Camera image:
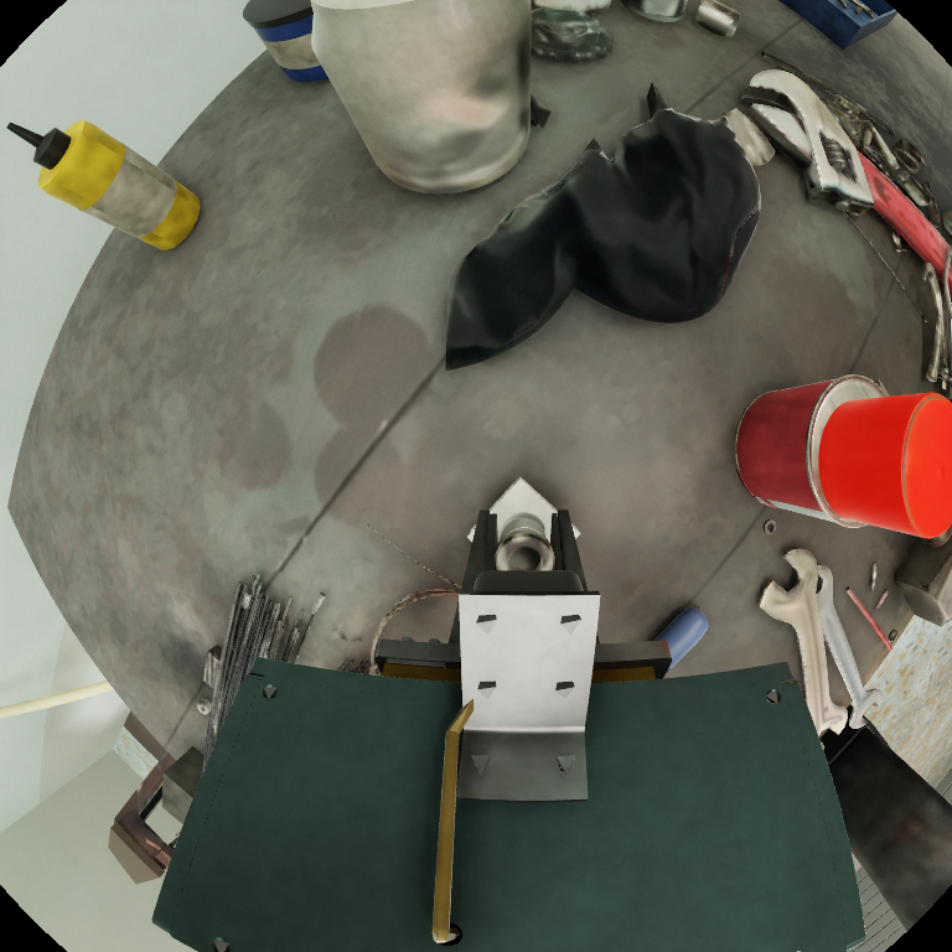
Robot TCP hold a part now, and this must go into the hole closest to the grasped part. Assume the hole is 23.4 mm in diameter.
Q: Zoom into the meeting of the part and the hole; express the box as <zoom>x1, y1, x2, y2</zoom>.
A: <zoom>440, 460, 570, 590</zoom>
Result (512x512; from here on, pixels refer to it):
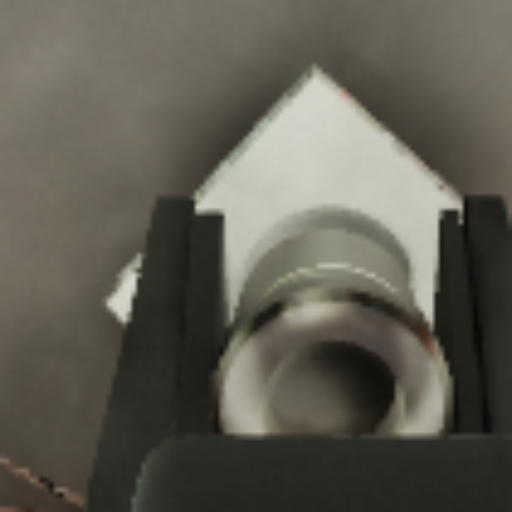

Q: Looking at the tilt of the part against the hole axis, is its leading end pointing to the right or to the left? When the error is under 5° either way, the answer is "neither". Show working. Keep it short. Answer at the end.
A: Leading end at (326, 317)
30 mm back along its center line: (332, 374)
If it were straight, that would be at (330, 384)
The difference has a component of 1.5 px to the right
At about 10.36 px/mm, that's 1.5 / 10.36 = 0.1 mm
Its rear end leans asin(0.1 / 30) = 0° that way
Answer: neither

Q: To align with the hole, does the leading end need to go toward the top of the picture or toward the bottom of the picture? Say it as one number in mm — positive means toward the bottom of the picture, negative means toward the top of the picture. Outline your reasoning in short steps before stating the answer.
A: Leading end at (326, 317), hole at (327, 293)
Gap along the axis ≈ 30.0 mm
Pushed straight in, it lands at (323, 268)
Its miss has a component of 25.3 px toward the top of the picture
Scale that way ≈ 7.46 px/mm
Offset = 25.3 / 7.46 = 3.4 mm
Answer: 3.4

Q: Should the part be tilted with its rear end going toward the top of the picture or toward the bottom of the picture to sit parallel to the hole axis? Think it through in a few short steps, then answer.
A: Leading end at (326, 317)
30 mm back along its center line: (332, 374)
If it were straight, that would be at (330, 384)
The difference has a component of 10.3 px toward the top of the picture
At about 9.99 px/mm, that's 10.3 / 9.99 = 1.0 mm
Its rear end leans asin(1.0 / 30) = 2° that way, so its leading end points toward the bottom of the picture
Answer: down

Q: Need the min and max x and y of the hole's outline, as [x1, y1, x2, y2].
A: [239, 206, 415, 379]

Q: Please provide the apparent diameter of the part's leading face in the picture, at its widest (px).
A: 179 px

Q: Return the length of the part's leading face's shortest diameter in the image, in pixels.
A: 174 px

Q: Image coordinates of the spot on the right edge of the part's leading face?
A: (416, 318)

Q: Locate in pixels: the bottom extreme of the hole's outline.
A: (325, 380)

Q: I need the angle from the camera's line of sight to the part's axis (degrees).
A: 11°

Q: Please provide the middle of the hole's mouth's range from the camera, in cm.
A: 22.4 cm

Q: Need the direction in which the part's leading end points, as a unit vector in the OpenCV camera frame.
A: [0.09, -0.03, 1.00]
